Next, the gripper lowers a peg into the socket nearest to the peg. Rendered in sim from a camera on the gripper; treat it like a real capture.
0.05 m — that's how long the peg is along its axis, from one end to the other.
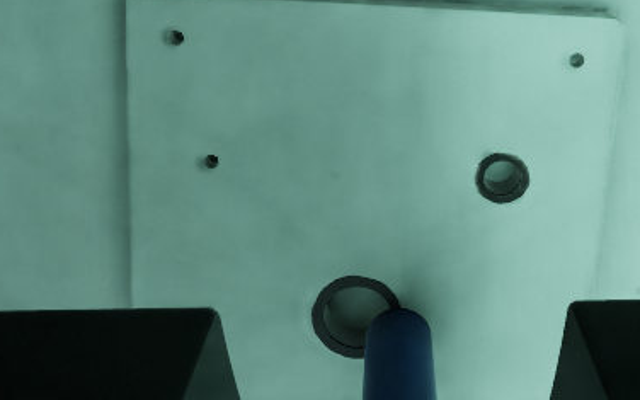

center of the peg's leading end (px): (398, 336)
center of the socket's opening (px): (357, 318)
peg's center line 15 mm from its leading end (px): (399, 374)
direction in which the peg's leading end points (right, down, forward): [-0.01, -0.20, 0.98]
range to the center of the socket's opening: 19.6 cm
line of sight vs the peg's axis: 32°
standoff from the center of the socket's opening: 1.7 mm
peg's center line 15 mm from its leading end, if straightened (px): (399, 375)
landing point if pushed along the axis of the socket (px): (398, 332)
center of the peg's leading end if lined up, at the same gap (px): (357, 321)
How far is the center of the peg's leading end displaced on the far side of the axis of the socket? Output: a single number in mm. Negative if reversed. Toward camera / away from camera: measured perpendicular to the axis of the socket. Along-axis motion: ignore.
3.7
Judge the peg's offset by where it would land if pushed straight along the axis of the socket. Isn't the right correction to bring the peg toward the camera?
Yes
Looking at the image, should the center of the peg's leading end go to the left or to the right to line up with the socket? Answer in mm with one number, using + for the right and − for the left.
-10.2
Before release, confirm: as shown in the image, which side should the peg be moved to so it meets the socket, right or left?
Left
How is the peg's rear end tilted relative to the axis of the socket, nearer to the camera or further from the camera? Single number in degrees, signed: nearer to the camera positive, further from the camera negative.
1
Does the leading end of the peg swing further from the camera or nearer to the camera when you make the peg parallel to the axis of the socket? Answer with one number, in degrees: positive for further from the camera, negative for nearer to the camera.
-1
